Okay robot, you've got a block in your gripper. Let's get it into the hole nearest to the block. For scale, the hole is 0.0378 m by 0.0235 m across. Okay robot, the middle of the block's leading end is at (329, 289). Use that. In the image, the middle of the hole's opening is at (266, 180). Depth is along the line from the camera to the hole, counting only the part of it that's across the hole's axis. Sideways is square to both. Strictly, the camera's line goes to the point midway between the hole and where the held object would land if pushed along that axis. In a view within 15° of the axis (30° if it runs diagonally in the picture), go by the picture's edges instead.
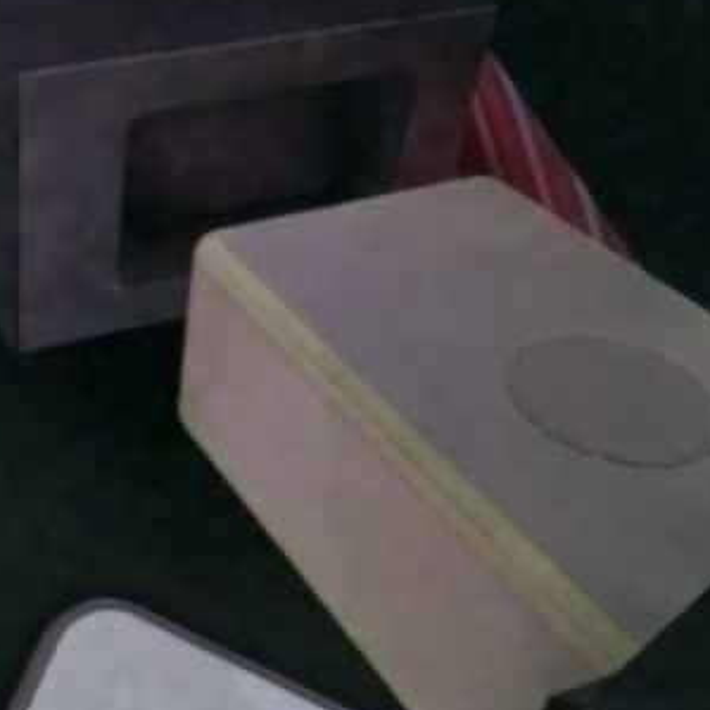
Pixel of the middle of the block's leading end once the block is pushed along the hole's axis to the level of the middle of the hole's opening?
(239, 193)
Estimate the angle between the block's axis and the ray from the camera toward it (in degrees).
48
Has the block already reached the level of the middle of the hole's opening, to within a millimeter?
No
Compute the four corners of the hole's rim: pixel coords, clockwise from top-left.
(126, 114), (421, 68), (383, 234), (115, 289)
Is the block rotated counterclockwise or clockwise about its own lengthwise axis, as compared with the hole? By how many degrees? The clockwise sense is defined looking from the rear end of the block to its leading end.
1° clockwise
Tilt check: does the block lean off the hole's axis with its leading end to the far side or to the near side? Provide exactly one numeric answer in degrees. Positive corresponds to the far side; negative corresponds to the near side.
1
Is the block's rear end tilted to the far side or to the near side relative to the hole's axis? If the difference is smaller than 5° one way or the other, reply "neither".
neither
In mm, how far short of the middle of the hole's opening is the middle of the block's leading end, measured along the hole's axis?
20.3 mm
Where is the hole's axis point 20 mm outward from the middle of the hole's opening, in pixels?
(357, 272)
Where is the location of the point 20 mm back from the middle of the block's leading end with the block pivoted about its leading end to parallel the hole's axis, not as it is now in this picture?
(440, 409)
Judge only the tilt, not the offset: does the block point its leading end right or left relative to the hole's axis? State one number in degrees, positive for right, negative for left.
-4
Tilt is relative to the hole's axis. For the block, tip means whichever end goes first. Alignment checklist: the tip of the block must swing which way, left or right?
right
